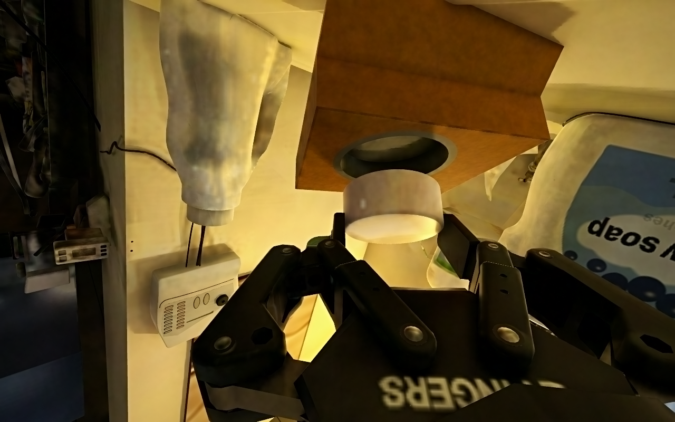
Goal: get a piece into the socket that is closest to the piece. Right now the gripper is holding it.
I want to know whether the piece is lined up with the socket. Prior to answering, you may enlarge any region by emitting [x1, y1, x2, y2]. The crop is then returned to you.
[300, 60, 510, 270]
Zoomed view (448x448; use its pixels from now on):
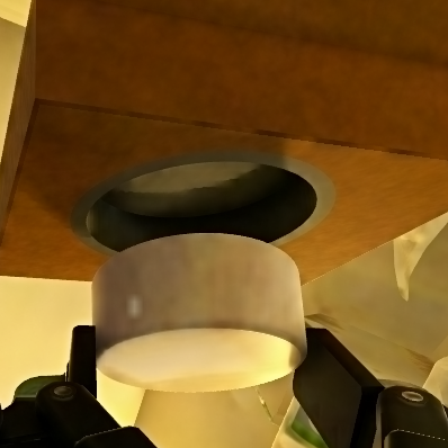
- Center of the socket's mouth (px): [197, 220]
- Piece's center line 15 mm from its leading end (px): [194, 328]
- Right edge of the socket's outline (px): [315, 207]
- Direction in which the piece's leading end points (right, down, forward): [0.02, -0.92, 0.39]
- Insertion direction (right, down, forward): [-0.01, -0.97, 0.25]
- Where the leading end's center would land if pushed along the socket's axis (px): [188, 236]
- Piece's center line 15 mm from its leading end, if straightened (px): [194, 330]
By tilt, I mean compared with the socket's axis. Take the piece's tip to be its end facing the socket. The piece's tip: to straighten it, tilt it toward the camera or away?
Toward, by 8.4°.
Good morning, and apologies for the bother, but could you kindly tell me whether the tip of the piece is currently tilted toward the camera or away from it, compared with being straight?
Away
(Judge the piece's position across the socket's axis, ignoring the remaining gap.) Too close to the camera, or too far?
Too far.
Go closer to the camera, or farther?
Closer.
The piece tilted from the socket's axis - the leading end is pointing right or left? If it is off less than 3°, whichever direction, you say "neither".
neither
